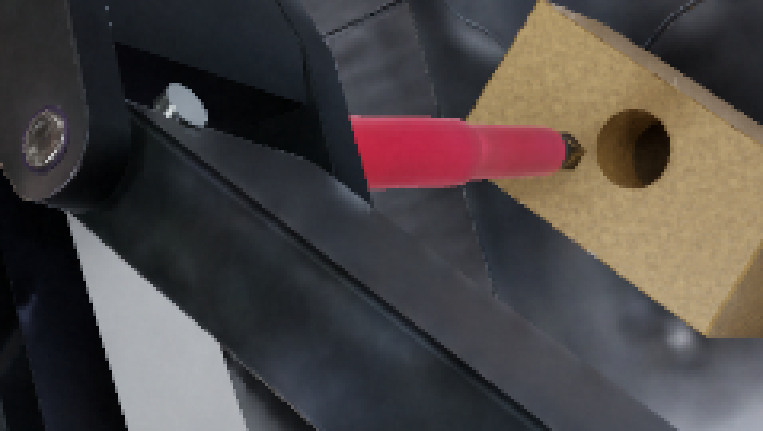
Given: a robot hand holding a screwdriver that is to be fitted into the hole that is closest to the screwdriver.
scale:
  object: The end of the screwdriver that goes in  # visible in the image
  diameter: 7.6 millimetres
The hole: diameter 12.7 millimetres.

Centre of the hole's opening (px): (633, 149)
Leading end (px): (582, 151)
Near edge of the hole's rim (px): (670, 157)
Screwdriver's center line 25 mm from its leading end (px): (518, 152)
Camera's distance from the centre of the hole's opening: 30.0 cm
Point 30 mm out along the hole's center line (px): (558, 130)
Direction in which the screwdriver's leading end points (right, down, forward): [0.44, 0.08, 0.89]
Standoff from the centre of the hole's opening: 0 mm
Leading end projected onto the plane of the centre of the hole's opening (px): (584, 151)
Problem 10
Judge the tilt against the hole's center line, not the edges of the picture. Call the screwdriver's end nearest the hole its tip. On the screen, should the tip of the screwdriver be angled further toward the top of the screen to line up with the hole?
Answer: No
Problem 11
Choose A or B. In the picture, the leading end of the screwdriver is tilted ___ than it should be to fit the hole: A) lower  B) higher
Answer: B
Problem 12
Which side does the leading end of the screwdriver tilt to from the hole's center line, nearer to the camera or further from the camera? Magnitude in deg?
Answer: 1° further
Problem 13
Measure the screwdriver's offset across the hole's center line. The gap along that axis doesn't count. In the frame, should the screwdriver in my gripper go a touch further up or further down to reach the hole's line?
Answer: up
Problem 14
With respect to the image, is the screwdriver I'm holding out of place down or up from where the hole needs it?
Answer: down
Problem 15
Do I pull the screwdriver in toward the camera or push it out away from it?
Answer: Pull it in toward the camera, 8 mm.
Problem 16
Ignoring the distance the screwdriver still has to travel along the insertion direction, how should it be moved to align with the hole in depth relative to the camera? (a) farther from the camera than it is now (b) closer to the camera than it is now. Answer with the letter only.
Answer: b
